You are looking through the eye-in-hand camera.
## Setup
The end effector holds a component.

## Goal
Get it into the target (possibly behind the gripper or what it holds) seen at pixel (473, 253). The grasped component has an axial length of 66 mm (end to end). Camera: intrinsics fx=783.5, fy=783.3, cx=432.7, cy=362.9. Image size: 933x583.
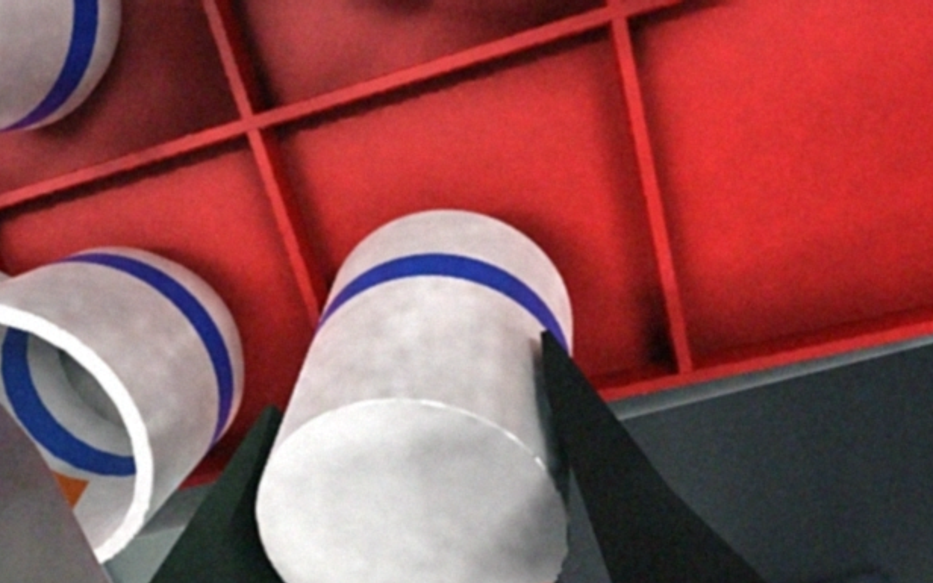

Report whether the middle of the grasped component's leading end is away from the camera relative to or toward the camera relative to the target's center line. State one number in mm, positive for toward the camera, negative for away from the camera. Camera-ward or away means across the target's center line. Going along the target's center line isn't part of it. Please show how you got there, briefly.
Leading end at (448, 327), target at (473, 253)
Gap along the axis ≈ 9.4 mm
Pushed straight in, it lands at (453, 315)
Its miss has a component of 64.4 px away from the camera
Scale that way ≈ 4.38 px/mm
Offset = 64.4 / 4.38 = 14.7 mm
=> -14.7
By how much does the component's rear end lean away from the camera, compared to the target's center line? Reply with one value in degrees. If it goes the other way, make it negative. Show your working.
If it were straight, the component would be seen about 19° from end-on
It's seen about 26° from end-on
Its rear end leans 26 - 19 = 7° away from the camera, so its leading end points toward the camera
=> 7
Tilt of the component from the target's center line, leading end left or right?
left
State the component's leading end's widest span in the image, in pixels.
243 px
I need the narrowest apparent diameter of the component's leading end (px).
218 px
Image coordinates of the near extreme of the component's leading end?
(488, 216)
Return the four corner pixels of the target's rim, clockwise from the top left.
(256, 127), (611, 19), (680, 374), (362, 441)
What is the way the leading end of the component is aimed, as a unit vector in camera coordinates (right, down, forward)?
[0.10, -0.48, 0.87]
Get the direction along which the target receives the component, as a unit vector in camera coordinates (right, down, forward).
[0.12, -0.34, 0.93]
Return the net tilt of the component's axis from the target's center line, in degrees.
9 deg
